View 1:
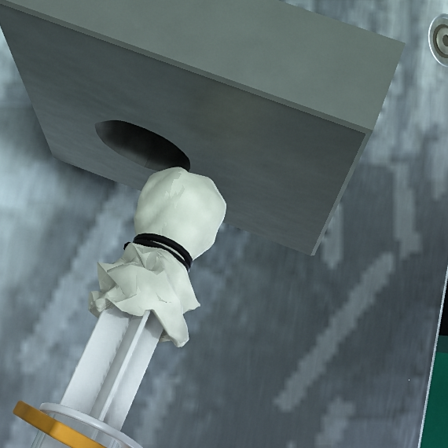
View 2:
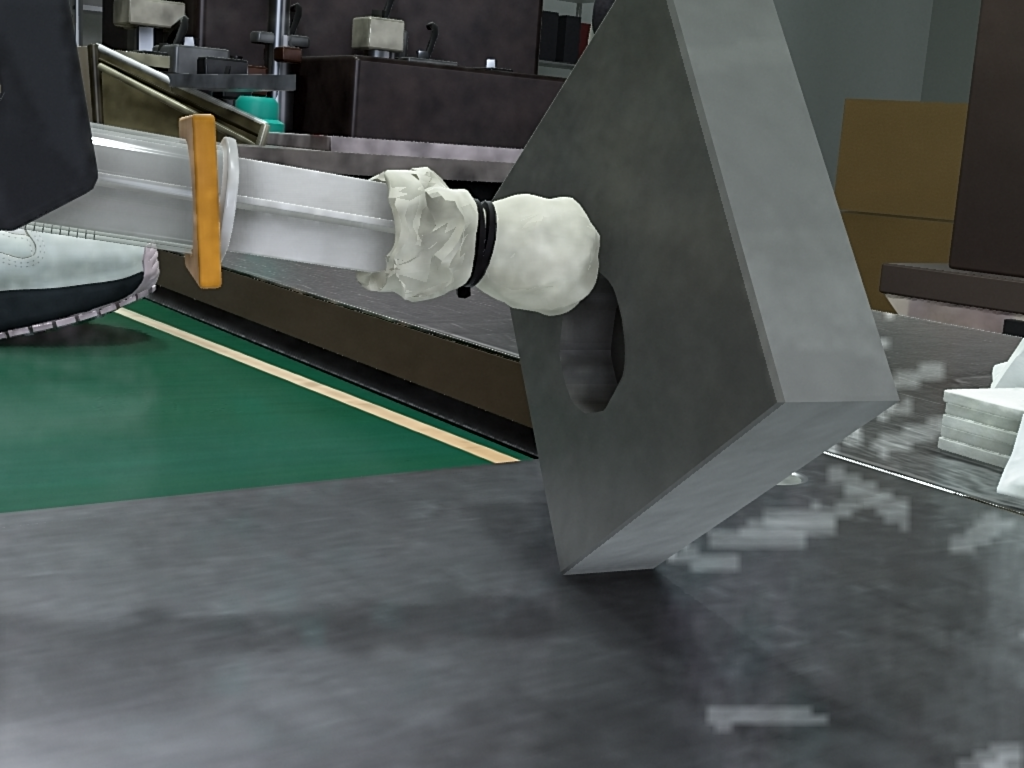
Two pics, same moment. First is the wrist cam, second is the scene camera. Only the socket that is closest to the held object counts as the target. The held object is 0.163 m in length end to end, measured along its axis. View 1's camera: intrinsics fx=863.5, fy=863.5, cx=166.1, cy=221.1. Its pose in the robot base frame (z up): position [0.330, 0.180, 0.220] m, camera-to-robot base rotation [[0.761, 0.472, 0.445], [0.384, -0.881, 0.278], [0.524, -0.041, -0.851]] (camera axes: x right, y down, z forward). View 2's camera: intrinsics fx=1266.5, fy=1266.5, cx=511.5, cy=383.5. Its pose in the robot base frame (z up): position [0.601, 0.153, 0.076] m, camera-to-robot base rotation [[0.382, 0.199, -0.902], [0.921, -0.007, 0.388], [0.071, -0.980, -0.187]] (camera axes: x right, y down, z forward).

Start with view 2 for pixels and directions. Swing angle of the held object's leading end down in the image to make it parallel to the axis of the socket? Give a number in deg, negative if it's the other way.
-7
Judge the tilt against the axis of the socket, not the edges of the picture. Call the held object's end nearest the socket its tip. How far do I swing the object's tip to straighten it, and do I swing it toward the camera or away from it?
3°, away from the camera
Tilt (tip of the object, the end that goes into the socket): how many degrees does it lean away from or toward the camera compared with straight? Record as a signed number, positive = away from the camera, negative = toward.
-3°
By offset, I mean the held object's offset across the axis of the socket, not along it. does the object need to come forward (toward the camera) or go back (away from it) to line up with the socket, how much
back, 10.3 mm
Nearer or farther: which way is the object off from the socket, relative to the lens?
Nearer
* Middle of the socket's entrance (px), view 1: [143, 148]
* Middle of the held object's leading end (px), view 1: [195, 180]
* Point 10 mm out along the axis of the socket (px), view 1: [126, 185]
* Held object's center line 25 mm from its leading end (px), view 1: [153, 276]
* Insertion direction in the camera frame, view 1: [0.38, -0.88, 0.28]
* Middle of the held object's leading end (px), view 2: [591, 263]
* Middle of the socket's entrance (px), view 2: [590, 344]
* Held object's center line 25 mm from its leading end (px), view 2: [444, 240]
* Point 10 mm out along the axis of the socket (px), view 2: [537, 343]
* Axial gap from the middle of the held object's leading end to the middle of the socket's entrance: 5.4 mm
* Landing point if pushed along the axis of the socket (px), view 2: [620, 264]
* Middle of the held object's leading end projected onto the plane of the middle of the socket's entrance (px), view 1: [204, 160]
